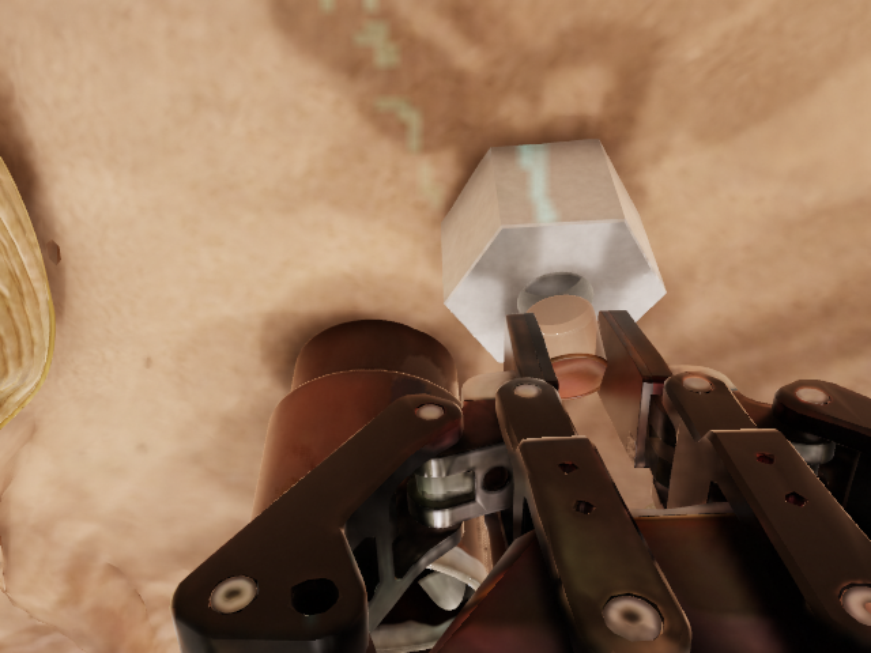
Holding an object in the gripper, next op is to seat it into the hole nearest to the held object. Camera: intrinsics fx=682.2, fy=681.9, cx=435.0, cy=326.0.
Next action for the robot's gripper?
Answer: Swing the object's tail end 7° closer to the camera, pivoting on its leading end. Then push it straight in.
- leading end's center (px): [558, 315]
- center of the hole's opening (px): [555, 299]
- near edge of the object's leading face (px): [553, 293]
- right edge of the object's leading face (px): [593, 308]
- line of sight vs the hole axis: 46°
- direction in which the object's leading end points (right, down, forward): [-0.04, -0.80, 0.59]
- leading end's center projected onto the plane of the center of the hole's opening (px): [554, 299]
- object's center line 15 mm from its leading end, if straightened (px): [566, 360]
